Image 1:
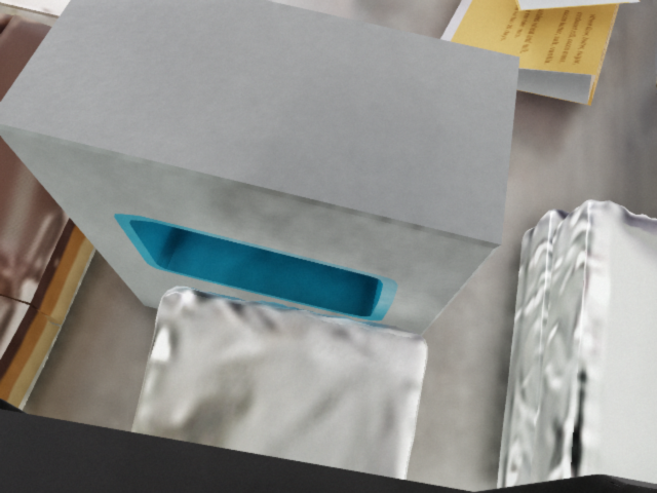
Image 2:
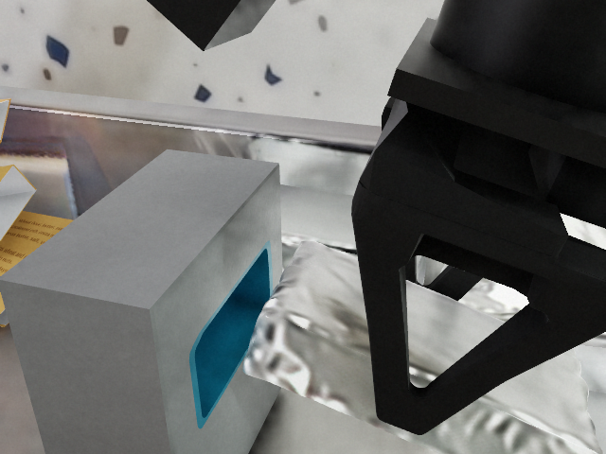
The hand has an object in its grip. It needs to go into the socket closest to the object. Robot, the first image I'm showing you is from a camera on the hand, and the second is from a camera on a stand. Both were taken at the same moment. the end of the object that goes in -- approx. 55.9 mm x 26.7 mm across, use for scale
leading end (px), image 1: [300, 306]
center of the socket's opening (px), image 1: [258, 273]
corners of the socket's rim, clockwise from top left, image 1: [124, 214], [388, 280], [369, 320], [157, 267]
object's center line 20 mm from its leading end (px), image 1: [281, 396]
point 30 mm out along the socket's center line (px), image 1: [217, 398]
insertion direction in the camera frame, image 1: [0.23, -0.87, 0.43]
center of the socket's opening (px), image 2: [237, 326]
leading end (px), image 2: [271, 296]
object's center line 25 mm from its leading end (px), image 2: [340, 326]
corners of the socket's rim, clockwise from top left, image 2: [267, 243], [270, 311], [202, 423], [193, 346]
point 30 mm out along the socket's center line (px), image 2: [326, 343]
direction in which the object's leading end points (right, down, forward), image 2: [-0.92, -0.39, 0.07]
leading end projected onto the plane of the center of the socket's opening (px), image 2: [250, 292]
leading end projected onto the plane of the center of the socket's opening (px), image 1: [308, 277]
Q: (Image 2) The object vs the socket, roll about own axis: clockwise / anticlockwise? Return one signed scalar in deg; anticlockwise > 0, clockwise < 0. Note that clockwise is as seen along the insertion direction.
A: -8
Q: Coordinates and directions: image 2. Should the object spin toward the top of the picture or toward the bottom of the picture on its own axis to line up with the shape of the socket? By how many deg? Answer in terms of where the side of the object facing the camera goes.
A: 8° down
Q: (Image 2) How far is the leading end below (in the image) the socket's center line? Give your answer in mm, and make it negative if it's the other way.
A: -11.6
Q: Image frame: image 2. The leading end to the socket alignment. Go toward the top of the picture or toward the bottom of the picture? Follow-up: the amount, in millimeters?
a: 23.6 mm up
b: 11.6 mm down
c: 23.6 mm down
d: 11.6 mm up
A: b
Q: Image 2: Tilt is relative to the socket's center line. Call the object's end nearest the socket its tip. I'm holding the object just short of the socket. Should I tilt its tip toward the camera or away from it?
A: Away from the camera.
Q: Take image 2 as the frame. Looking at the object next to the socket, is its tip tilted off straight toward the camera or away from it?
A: Its tip is tilted off toward the camera.
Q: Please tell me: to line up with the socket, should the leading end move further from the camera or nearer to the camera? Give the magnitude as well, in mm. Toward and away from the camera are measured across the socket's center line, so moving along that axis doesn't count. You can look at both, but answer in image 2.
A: 6.2 mm nearer
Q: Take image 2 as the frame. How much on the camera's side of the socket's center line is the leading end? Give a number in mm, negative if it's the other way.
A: -6.2
